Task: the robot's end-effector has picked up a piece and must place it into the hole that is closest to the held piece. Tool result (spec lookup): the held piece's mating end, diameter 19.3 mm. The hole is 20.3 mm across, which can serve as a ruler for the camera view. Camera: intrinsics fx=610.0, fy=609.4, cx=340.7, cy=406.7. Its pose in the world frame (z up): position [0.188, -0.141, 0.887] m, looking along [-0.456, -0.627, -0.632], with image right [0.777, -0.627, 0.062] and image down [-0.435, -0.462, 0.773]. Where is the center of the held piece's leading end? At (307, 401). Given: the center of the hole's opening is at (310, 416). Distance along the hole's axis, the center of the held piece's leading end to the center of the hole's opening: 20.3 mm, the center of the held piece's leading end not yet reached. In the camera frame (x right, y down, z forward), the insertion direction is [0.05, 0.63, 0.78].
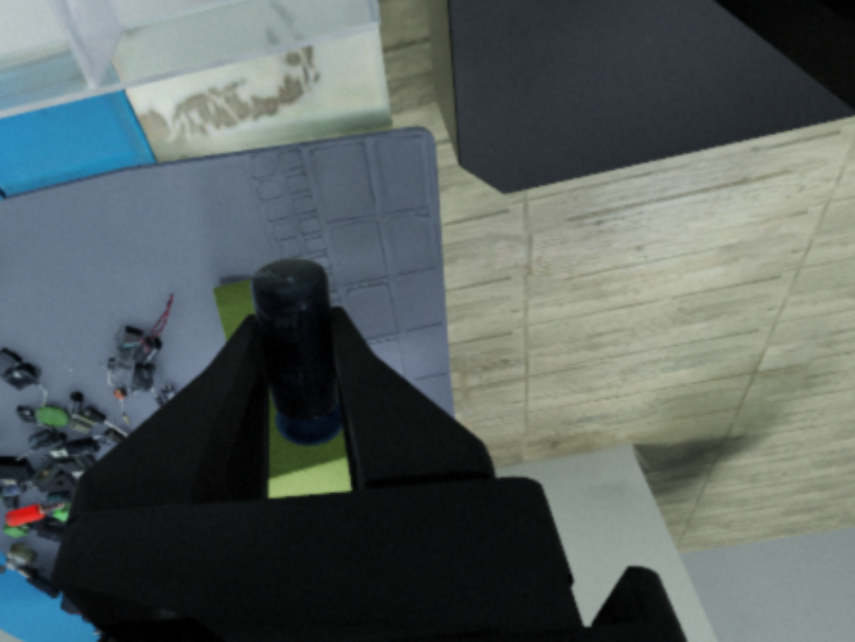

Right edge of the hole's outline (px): (342, 411)
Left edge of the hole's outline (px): (279, 421)
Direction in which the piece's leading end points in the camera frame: [0.08, 0.76, 0.64]
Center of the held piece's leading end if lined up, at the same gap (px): (304, 374)
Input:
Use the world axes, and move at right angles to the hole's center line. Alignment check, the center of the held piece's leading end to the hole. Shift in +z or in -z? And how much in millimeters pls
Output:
-z, 10.7 mm
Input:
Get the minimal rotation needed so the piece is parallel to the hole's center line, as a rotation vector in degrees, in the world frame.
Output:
[9, -6, -1]
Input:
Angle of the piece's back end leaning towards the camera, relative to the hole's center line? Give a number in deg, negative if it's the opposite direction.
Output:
-11
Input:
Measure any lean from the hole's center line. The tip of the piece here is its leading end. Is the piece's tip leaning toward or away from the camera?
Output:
It's leaning toward the camera.
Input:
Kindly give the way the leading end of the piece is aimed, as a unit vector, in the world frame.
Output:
[-0.56, -0.81, 0.19]
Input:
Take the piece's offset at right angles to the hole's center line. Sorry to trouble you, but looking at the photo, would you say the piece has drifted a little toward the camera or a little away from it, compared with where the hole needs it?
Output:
toward
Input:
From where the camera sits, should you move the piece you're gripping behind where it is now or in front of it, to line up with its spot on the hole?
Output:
Behind
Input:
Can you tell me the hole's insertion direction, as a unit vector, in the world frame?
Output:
[-0.58, -0.81, 0.00]
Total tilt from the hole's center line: 11°
